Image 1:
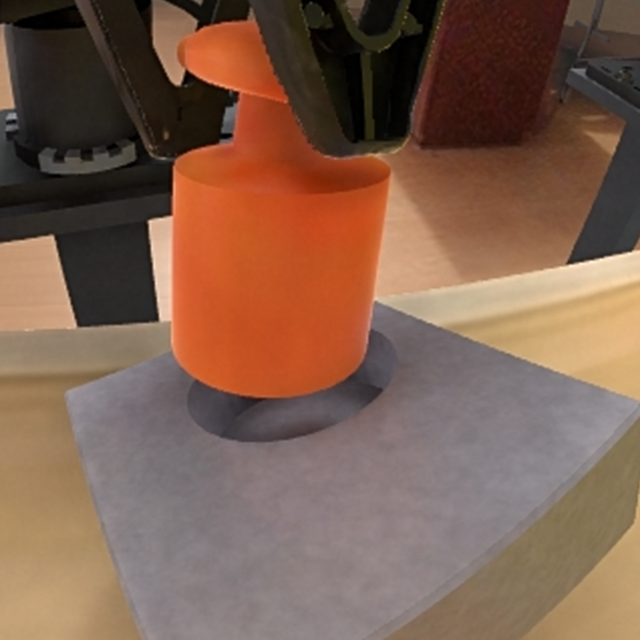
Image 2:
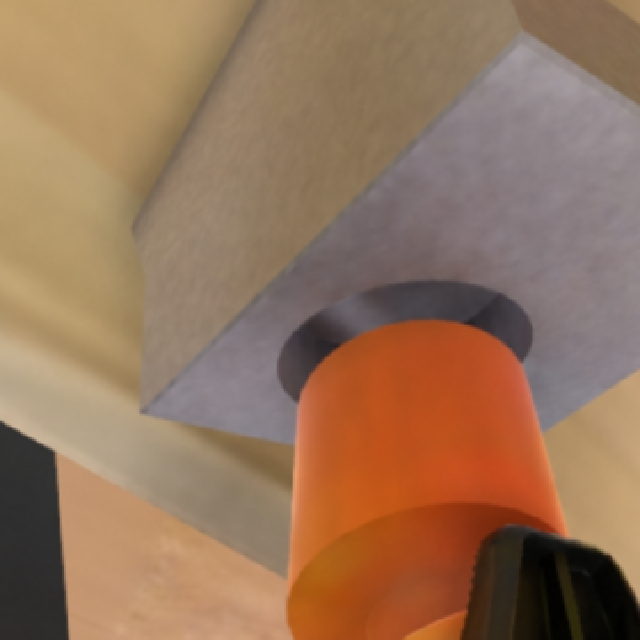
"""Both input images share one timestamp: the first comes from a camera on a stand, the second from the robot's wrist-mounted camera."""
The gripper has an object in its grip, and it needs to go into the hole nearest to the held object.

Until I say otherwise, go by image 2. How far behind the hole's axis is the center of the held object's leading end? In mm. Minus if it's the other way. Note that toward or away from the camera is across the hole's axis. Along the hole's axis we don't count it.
2

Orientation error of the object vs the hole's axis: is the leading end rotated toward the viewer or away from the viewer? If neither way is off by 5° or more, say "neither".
Away

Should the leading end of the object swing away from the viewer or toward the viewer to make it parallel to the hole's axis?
Toward

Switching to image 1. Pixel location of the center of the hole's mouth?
(290, 374)

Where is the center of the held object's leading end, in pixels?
(269, 338)

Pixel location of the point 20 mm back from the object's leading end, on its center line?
(271, 228)

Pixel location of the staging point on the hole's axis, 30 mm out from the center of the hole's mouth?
(245, 211)

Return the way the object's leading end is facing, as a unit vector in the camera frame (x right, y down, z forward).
[-0.05, 0.97, 0.26]

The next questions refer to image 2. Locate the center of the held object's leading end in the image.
(414, 409)

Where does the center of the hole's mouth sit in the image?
(407, 358)

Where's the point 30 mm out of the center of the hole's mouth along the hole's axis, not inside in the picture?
(445, 563)

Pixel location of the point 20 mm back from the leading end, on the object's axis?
(434, 527)

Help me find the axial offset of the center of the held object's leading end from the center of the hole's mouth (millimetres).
7

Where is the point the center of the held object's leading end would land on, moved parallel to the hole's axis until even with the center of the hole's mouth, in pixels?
(406, 366)

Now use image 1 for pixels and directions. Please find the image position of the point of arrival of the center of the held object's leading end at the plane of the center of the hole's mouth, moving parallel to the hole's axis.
(279, 373)

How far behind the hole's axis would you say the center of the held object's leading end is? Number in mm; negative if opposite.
1

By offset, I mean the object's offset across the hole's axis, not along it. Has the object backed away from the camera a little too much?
Yes
